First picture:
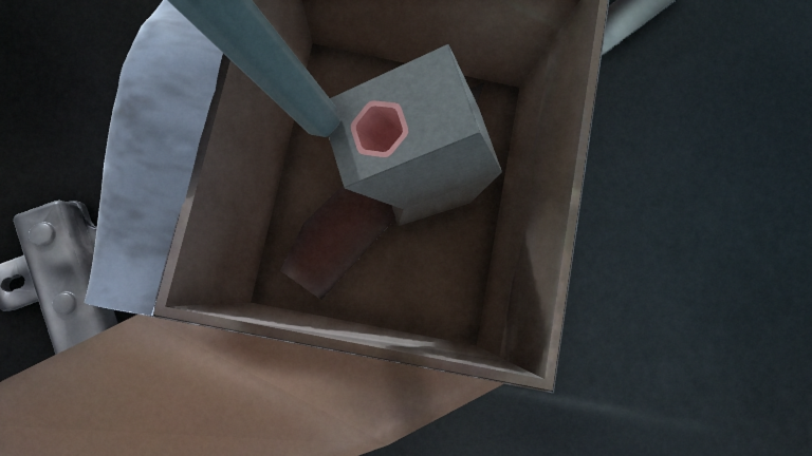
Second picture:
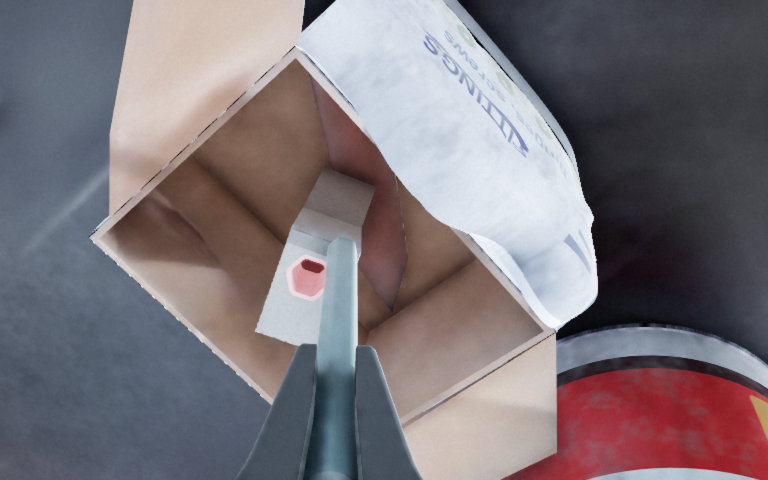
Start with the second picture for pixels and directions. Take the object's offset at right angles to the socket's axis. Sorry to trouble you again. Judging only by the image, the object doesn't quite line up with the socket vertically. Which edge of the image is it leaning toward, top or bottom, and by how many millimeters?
Top, 9 mm
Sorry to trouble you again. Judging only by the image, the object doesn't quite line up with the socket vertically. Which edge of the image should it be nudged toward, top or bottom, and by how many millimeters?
Bottom, 9 mm
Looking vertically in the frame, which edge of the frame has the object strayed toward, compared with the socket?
The top edge
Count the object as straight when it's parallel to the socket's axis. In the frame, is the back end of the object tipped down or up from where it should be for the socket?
down
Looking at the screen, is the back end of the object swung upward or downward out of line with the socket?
downward
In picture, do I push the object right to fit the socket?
No
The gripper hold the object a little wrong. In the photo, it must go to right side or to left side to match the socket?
Left side
